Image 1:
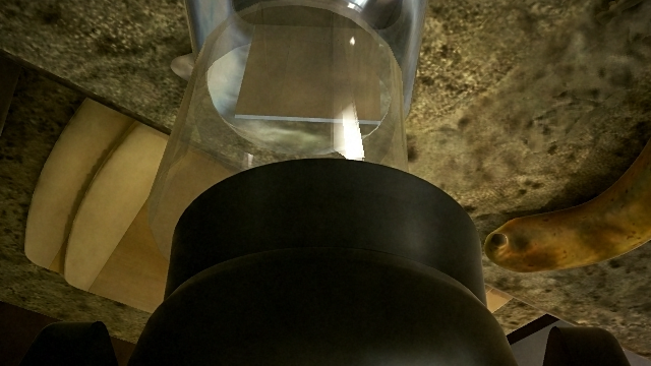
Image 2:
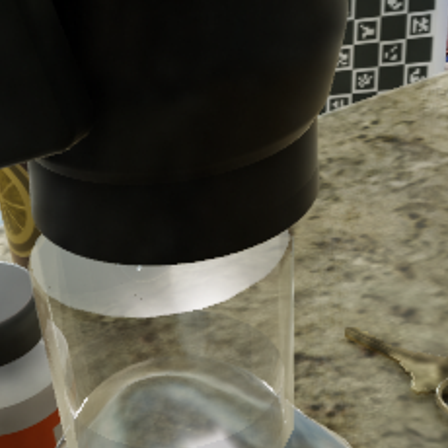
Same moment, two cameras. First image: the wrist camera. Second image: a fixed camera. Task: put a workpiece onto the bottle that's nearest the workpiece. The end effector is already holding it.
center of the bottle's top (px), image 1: [279, 243]
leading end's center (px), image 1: [326, 263]
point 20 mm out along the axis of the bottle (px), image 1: [264, 354]
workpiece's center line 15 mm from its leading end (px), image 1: [324, 352]
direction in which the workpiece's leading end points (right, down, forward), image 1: [0.02, -0.74, 0.67]
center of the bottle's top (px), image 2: [155, 240]
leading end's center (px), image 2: [169, 190]
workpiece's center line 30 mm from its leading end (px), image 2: [159, 12]
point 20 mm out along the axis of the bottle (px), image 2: [142, 131]
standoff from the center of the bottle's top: 4.9 mm
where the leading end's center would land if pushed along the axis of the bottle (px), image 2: [172, 215]
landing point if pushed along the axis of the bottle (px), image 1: [327, 238]
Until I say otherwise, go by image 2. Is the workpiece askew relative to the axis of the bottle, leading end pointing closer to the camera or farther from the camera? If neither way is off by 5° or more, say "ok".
ok
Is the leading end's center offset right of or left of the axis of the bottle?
right
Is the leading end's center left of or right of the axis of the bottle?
right
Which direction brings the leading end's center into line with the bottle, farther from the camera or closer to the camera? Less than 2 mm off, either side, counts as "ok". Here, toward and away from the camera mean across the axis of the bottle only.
closer
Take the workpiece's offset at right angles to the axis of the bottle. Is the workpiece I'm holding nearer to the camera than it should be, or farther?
It's farther than it should be.
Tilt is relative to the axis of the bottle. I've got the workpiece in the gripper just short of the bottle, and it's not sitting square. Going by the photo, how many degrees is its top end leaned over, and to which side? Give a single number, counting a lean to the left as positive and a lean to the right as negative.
-2°
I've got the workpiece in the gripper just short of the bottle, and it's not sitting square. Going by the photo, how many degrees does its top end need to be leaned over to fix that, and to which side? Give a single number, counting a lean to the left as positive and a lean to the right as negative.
2°
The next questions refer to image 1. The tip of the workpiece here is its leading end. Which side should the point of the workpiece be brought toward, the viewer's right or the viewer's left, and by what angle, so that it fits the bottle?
The viewer's right, 2°
